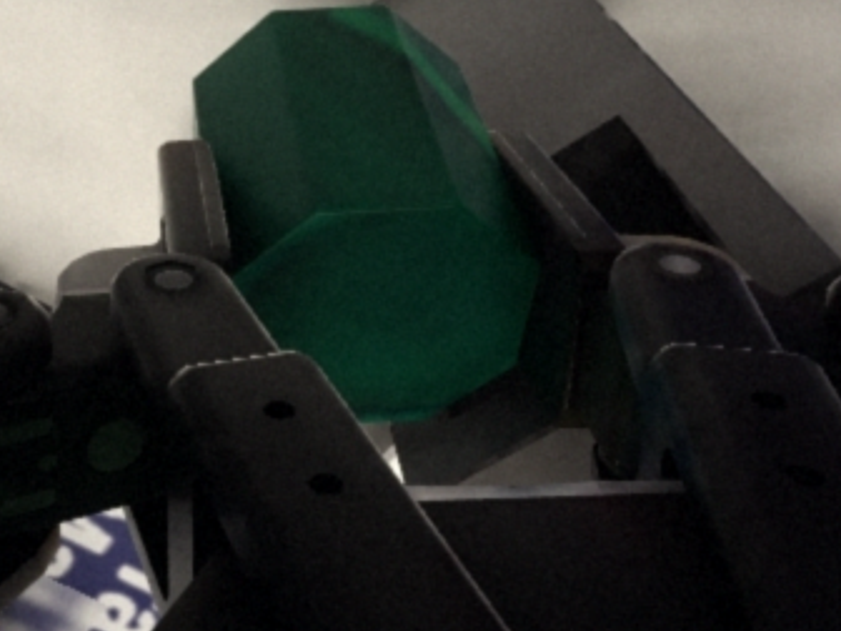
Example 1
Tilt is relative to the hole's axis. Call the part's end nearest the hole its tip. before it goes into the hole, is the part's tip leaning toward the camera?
no
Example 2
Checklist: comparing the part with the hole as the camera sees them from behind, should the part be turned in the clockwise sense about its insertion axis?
No
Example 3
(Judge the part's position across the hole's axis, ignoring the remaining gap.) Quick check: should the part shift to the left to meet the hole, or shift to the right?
It should shift to the right.
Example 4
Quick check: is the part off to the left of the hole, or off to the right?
It's off to the left.
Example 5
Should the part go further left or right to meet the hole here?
right
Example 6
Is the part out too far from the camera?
No
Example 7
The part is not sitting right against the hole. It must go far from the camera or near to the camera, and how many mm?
Far from the camera, by 4 mm.
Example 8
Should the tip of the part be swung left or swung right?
It should be swung left.
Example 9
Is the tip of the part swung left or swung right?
It's swung right.
